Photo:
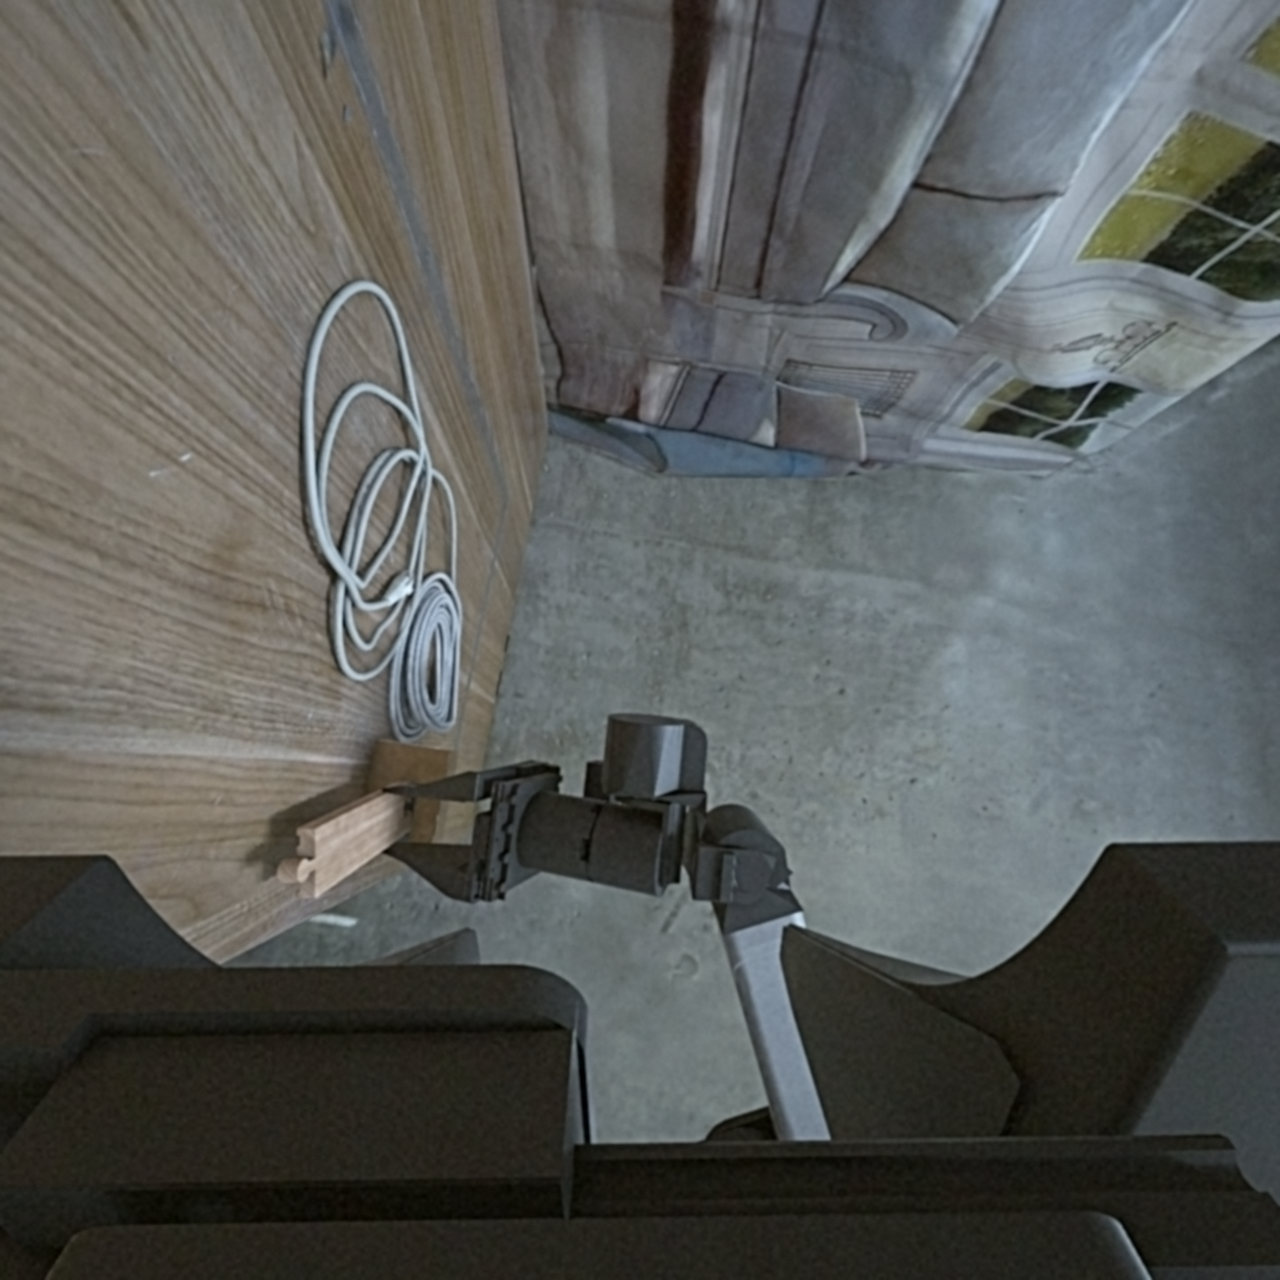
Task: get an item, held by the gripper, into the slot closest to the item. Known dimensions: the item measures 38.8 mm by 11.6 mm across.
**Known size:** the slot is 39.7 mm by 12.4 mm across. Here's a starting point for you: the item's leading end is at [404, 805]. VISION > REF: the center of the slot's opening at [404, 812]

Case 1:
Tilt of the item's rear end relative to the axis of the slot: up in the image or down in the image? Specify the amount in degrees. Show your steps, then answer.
Leading end at [404, 805]
50 mm back along its center line: [378, 820]
If it were straight, that would be at [383, 812]
The difference has a component of 6.3 px down in the image
At about 1.41 px/mm, that's 6.3 / 1.41 = 4.5 mm
Its rear end leans asin(4.5 / 50) = 5° that way, so its leading end points up in the image
So: Down, 5°
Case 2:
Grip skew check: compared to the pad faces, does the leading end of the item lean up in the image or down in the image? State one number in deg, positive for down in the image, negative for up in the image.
-1
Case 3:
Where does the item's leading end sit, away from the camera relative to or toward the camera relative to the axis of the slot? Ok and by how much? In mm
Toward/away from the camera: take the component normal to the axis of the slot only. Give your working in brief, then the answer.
Leading end at [404, 805], slot at [404, 812]
Gap along the axis ≈ 7.7 mm
Pushed straight in, it lands at [407, 804]
Its miss has a component of 4.7 px toward the camera
Scale that way ≈ 1.29 px/mm
Offset = 4.7 / 1.29 = 3.6 mm
So: Toward, 3.6 mm
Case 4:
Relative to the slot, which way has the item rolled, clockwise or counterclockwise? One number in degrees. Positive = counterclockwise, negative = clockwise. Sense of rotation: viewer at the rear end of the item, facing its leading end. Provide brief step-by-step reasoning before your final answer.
Across its leading end, its midline runs from [404, 781] to [404, 830]
Matched to the slot, that would run from [408, 781] to [400, 830]
So it's rolled about 10° counterclockwise
So: 10
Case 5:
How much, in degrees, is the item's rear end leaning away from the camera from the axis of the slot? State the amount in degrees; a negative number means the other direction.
5
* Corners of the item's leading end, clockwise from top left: [396, 781], [411, 781], [411, 830], [397, 830]
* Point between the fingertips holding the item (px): [383, 815]
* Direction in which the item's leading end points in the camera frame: [-0.01, 0.05, 1.00]
